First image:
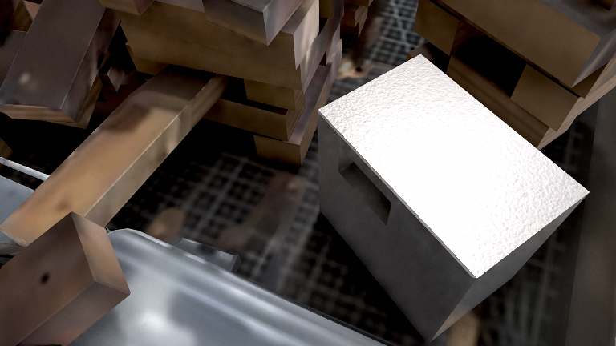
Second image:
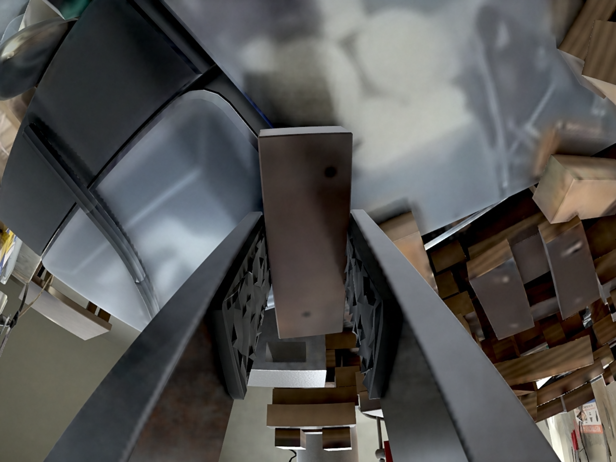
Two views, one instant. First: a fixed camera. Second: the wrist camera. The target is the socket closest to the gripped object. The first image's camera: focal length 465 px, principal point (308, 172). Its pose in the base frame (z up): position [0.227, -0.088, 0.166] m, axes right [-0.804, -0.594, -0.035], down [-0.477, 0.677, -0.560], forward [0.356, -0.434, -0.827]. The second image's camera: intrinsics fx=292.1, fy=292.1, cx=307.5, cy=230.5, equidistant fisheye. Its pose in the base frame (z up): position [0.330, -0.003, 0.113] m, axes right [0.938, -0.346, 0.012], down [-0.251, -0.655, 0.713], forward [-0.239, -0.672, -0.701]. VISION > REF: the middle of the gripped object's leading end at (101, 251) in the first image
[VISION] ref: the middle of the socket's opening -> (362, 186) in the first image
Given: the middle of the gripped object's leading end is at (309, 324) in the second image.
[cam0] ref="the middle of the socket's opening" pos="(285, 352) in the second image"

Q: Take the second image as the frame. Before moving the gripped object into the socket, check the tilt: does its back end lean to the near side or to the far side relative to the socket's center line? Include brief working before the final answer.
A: Leading end at (309, 324)
50 mm back along its center line: (305, 192)
If it were straight, that would be at (305, 224)
The difference has a component of 39.1 px to the far side
At about 2.67 px/mm, that's 39.1 / 2.67 = 14.6 mm
Its back end leans asin(14.6 / 50) = 17° that way, so its leading end points to the near side
=> Far side
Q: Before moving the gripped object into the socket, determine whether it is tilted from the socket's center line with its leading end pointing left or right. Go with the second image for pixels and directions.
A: Left
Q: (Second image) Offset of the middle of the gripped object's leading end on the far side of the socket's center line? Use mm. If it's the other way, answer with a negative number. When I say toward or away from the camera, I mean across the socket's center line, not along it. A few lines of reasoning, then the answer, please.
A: The second image: leading end at (309, 324), socket at (285, 352)
The first image: leading end at (101, 251), socket at (362, 186)
Let g be the gap along the axis, d the offset away from the second image's camera, and s the offset to the right in the second image
s ≈ 12.1 mm
In the second image it looks 7.9 mm out along the axis: 0.36 g + 0.93 d - 0.09 s = 7.9
In the first image it looks 60.8 mm out along the axis: 0.93 g + 0.31 d + 0.21 s = 60.8
Solving: g = 68.2 mm, d = -16.7 mm
=> -16.7
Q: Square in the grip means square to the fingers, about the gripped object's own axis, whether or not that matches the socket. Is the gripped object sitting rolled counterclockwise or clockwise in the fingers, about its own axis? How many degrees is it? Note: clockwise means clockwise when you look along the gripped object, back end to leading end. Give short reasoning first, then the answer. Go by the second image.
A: Across its leading end, its midline runs from (278, 327) to (339, 320)
Square in the fingers, that would run from (278, 324) to (340, 323)
So it's rolled about 7° counterclockwise
=> 7° counterclockwise
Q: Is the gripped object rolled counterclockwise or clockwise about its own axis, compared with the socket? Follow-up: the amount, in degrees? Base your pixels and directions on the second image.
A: 7° counterclockwise
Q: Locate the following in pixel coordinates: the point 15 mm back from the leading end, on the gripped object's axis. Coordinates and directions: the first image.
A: (51, 291)
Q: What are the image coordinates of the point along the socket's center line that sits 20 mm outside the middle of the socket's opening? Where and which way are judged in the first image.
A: (306, 221)
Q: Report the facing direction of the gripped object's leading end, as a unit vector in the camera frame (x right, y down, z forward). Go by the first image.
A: [0.78, -0.63, 0.04]
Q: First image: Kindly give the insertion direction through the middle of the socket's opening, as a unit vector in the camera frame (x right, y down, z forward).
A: [0.82, -0.48, 0.29]
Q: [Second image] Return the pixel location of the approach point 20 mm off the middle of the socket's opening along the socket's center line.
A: (282, 338)
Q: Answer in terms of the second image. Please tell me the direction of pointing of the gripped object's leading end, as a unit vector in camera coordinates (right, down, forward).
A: [0.02, 0.88, 0.47]
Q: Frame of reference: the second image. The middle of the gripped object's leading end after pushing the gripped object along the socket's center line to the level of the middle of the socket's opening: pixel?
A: (311, 376)
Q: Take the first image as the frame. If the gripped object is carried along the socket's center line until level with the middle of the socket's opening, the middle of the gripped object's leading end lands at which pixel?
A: (334, 121)
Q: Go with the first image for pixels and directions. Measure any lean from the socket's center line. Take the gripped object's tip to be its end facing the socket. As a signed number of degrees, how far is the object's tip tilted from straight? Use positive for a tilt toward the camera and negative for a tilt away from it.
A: +15°
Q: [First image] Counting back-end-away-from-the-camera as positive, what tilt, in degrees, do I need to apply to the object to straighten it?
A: -15 degrees
